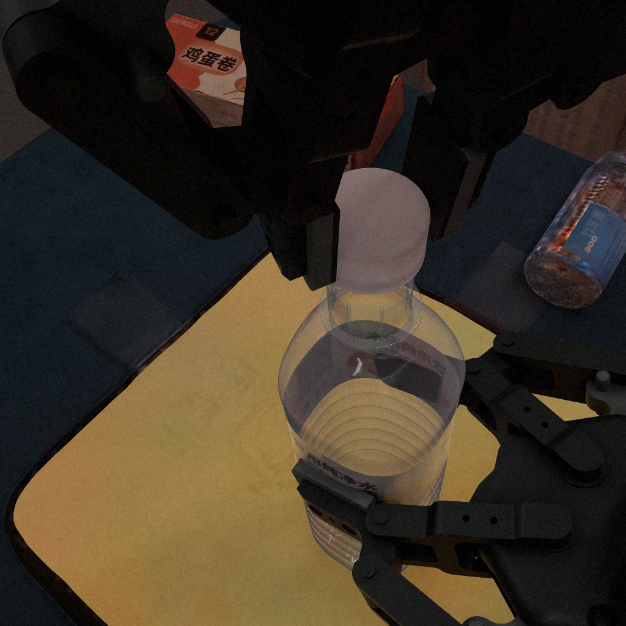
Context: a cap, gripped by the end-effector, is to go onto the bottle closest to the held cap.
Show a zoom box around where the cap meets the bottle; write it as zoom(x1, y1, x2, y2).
zoom(290, 170, 440, 320)
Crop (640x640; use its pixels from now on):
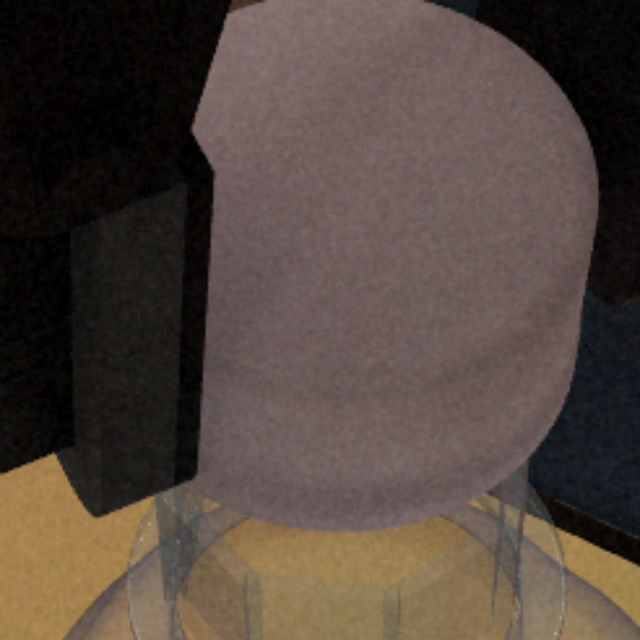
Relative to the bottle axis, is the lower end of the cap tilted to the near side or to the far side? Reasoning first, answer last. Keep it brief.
If it were straight, the cap would be seen about 41° from end-on
It's seen about 37° from end-on
Its tail end leans 41 - 37 = 4° to the near side, so its lower end points to the far side
=> Far side
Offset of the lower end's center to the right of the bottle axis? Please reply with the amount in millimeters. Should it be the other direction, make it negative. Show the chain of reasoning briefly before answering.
Lower end at [337, 333], bottle at [344, 448]
Gap along the axis ≈ 6.9 mm
Pushed straight on, it lands at [336, 398]
Its miss has a component of 7.5 px left
Scale that way ≈ 14.54 px/mm
Offset = 7.5 / 14.54 = 0.5 mm
=> -0.5
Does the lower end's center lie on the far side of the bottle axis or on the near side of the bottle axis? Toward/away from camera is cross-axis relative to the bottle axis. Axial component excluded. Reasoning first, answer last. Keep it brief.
Lower end at [337, 333], bottle at [344, 448]
Gap along the axis ≈ 6.9 mm
Pushed straight on, it lands at [336, 398]
Its miss has a component of 51.0 px to the far side
Scale that way ≈ 11.37 px/mm
Offset = 51.0 / 11.37 = 4.5 mm
=> Far side
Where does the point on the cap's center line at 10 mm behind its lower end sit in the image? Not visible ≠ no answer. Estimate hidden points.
[342, 240]
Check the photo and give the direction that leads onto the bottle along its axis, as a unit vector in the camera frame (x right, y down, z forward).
[0.06, 0.57, 0.82]
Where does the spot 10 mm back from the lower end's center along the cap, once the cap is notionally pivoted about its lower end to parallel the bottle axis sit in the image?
[337, 232]
